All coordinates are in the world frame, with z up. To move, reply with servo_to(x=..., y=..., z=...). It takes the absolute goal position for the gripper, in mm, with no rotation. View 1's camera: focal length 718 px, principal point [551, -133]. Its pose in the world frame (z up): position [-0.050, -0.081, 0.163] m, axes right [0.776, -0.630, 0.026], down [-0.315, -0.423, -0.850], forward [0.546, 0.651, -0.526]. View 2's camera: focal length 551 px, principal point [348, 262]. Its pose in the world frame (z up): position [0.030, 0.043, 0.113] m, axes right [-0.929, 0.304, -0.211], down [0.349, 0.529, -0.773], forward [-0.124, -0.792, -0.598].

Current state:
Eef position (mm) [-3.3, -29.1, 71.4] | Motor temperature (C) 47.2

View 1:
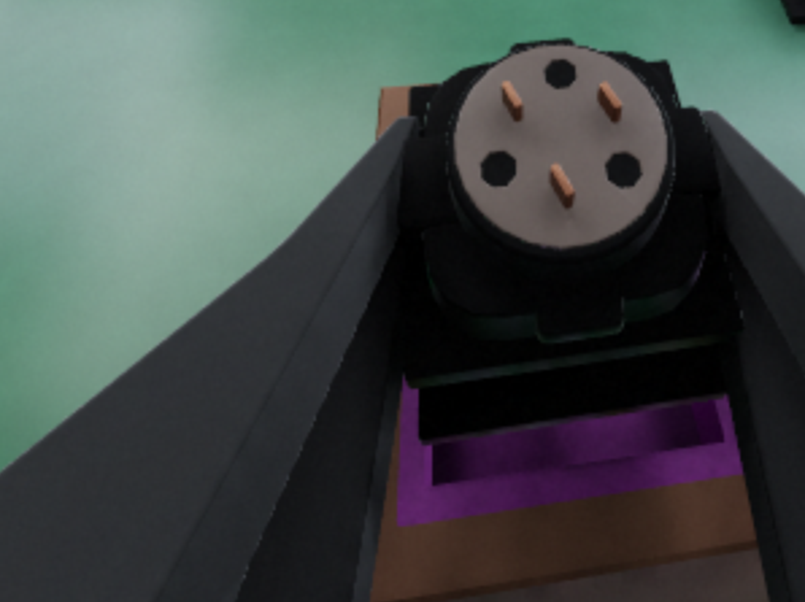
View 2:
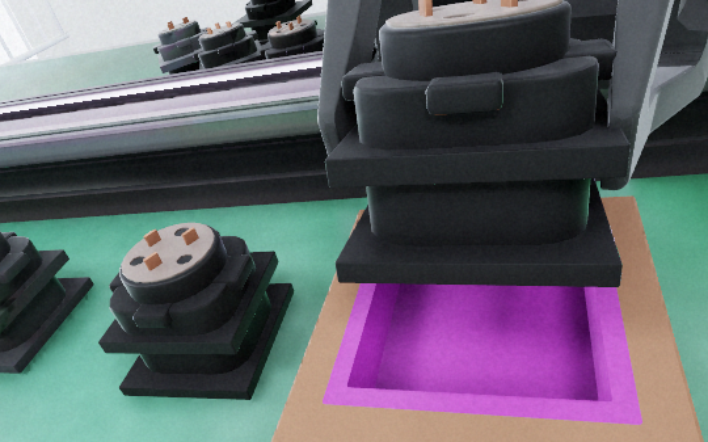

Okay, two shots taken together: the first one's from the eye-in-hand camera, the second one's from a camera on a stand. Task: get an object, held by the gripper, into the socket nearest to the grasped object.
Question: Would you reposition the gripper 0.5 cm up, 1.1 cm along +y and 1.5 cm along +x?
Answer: servo_to(x=11.7, y=-18.1, z=76.4)
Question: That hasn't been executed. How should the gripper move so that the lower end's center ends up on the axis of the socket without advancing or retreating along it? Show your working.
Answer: Now at [-3.3, -29.1, 71.4]
Move by [1.8, 0.8, 0.0]
x: -3.3 + 1.8 = -1.5
y: -29.1 + 0.8 = -28.3
z: 71.4 + 0.0 = 71.4
Final answer: servo_to(x=-1.5, y=-28.3, z=71.4)
